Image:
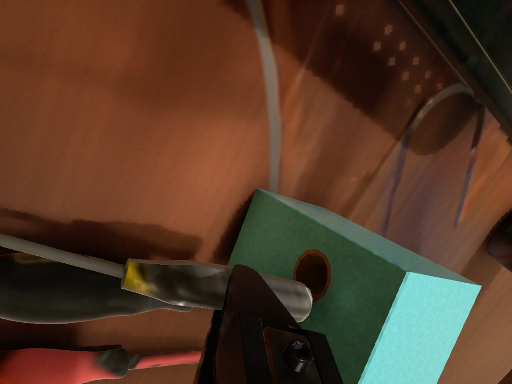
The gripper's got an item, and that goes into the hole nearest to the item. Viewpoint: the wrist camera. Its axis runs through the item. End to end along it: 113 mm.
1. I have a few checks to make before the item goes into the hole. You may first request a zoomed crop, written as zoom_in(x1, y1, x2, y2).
zoom_in(190, 154, 420, 384)
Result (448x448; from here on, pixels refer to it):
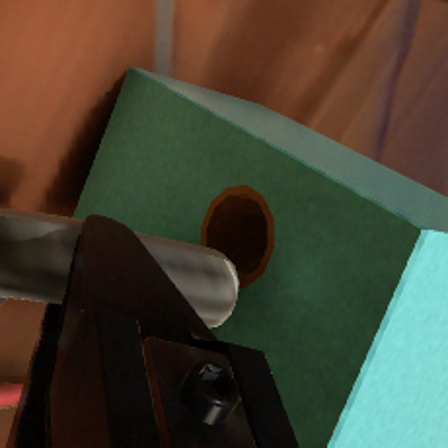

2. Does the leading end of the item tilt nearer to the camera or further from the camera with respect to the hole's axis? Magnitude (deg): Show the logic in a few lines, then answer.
If it were straight, the item would be seen about 45° from end-on
It's seen about 57° from end-on
Its rear end leans 57 - 45 = 12° further from the camera, so its leading end points nearer to the camera
So: nearer, 12°

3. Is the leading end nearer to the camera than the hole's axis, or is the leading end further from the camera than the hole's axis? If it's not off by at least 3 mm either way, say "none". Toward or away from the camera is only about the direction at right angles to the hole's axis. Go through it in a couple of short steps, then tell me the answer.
Leading end at [223, 292], hole at [235, 236]
Gap along the axis ≈ 8.3 mm
Pushed straight in, it lands at [259, 294]
Its miss has a component of 27.8 px nearer to the camera
Scale that way ≈ 4.31 px/mm
Offset = 27.8 / 4.31 = 6.5 mm
So: nearer

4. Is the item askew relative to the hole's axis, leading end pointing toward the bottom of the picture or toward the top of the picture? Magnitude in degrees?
down, 5°

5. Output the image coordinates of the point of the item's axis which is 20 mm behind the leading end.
[113, 269]

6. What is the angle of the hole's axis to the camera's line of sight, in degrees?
44°

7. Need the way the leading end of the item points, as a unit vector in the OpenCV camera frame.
[0.88, 0.28, 0.38]

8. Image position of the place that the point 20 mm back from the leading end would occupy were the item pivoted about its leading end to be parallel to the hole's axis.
[126, 283]
